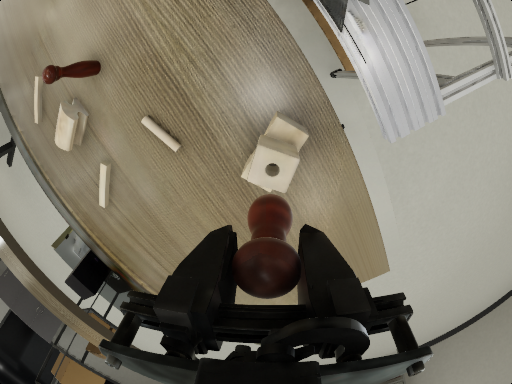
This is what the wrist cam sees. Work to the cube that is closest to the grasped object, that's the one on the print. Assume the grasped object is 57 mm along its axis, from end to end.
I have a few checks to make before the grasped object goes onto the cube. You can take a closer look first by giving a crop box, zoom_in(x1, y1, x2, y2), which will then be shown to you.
zoom_in(150, 130, 380, 360)
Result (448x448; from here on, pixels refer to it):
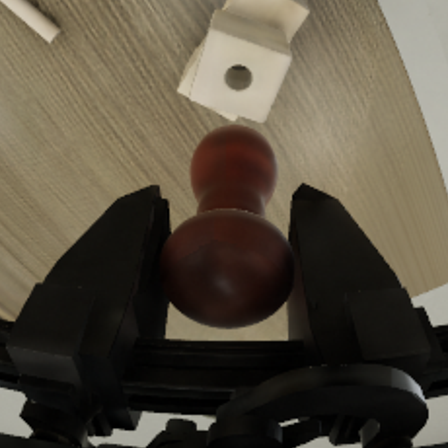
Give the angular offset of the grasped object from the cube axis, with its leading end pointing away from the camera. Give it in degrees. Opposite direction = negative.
6
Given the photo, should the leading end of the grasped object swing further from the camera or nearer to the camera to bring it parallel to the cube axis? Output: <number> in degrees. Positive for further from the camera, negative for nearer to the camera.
-6
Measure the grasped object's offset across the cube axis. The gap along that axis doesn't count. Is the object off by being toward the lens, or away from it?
Away from the lens, 11 mm.
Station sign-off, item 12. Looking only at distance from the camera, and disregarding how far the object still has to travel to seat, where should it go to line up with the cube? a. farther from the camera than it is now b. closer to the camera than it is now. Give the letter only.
b
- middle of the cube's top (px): (238, 79)
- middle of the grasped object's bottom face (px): (234, 160)
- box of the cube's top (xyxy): [185, 28, 294, 125]
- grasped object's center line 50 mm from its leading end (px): (226, 281)
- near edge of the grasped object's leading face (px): (236, 123)
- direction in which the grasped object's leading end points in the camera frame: [0.09, -0.40, 0.91]
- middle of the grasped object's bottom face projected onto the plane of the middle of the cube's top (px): (237, 106)
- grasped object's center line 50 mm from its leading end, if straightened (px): (224, 298)
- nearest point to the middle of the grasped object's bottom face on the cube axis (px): (235, 128)
